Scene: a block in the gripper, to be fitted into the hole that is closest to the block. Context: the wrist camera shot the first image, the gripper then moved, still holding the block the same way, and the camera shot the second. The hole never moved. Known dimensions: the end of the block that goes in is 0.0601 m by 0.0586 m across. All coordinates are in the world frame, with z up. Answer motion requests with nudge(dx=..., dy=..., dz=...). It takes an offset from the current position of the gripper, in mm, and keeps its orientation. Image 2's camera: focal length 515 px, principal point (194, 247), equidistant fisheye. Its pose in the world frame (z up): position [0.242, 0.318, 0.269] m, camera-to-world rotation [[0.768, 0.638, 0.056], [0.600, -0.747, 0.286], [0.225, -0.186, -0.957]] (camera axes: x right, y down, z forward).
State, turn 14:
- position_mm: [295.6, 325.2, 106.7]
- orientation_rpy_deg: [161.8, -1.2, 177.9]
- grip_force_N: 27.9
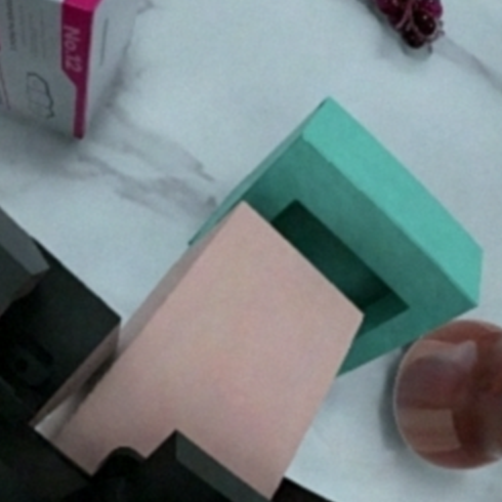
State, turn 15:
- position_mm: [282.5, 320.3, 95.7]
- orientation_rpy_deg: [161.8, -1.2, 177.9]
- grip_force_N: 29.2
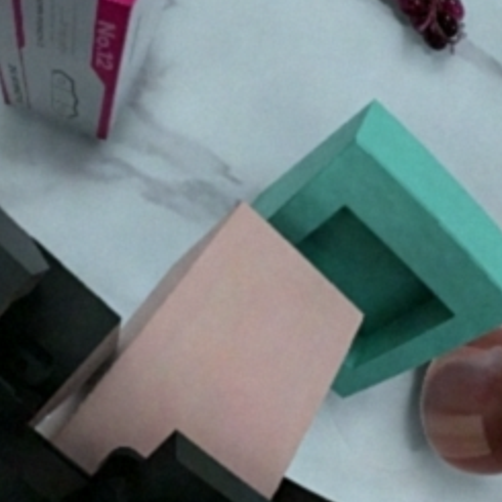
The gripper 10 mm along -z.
nudge(dx=0.0, dy=0.0, dz=-10.0)
